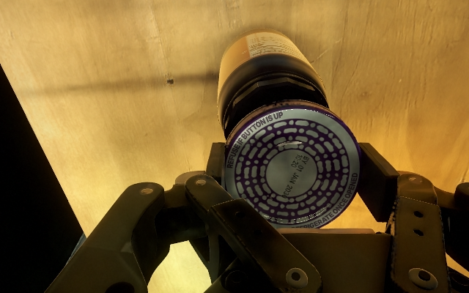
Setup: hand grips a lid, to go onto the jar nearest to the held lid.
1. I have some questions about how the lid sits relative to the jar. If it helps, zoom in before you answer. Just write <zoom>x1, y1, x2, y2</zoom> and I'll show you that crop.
<zoom>210, 30, 440, 260</zoom>
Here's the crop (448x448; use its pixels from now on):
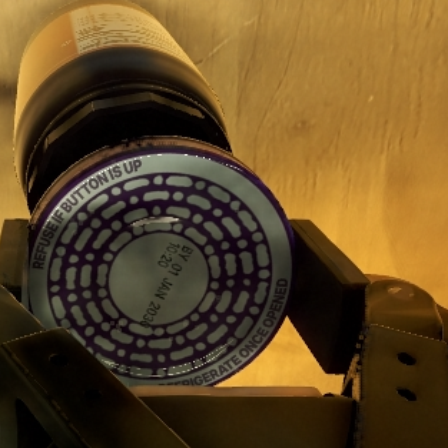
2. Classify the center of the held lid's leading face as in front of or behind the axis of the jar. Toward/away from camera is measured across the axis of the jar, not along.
Behind
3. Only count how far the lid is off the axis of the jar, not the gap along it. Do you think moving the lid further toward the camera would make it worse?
No
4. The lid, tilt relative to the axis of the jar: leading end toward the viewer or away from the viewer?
Away
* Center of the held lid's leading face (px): [153, 267]
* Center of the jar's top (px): [133, 201]
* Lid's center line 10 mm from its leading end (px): [159, 282]
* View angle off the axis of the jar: 29°
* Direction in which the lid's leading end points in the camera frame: [0.00, -0.31, 0.95]
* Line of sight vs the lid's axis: 24°
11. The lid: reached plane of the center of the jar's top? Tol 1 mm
No
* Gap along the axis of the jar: 27.1 mm
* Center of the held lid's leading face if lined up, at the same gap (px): [148, 251]
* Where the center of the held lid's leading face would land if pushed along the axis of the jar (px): [138, 215]
